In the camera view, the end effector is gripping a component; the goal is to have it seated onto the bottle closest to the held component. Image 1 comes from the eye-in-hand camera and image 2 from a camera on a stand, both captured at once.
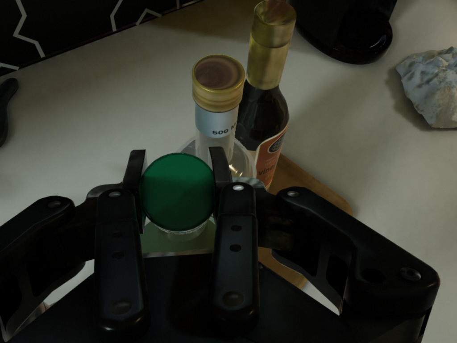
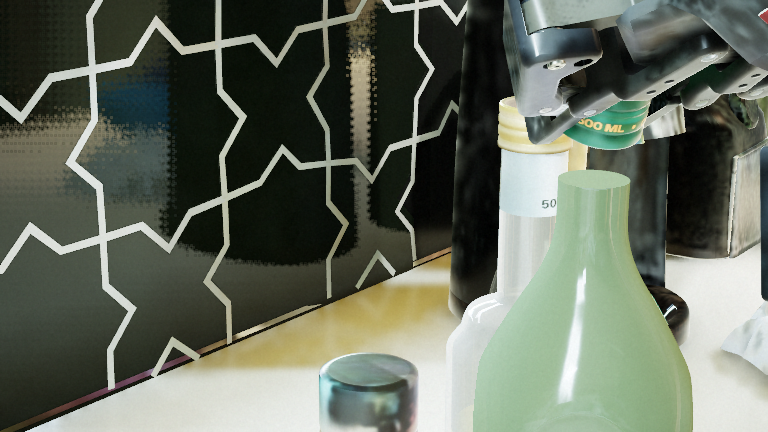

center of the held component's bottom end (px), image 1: (179,199)
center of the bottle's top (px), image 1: (181,216)
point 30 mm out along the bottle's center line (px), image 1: (179,186)
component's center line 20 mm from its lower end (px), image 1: (178,192)
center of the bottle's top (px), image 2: (593,178)
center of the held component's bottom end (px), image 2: (596,127)
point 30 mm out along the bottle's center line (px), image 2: (598,95)
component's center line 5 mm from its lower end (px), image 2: (599,115)
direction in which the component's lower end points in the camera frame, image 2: [-0.14, 0.81, 0.57]
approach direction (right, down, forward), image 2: [-0.01, 0.96, 0.29]
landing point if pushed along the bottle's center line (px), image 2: (593,179)
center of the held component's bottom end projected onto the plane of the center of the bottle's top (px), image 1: (181,217)

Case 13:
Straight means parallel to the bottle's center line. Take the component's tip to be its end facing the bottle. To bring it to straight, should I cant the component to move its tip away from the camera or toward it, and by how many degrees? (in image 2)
Tip toward the camera, 17°

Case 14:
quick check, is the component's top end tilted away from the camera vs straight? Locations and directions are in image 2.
no

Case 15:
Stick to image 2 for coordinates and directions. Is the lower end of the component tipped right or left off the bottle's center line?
left

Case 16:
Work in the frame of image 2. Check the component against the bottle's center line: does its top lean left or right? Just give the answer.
right
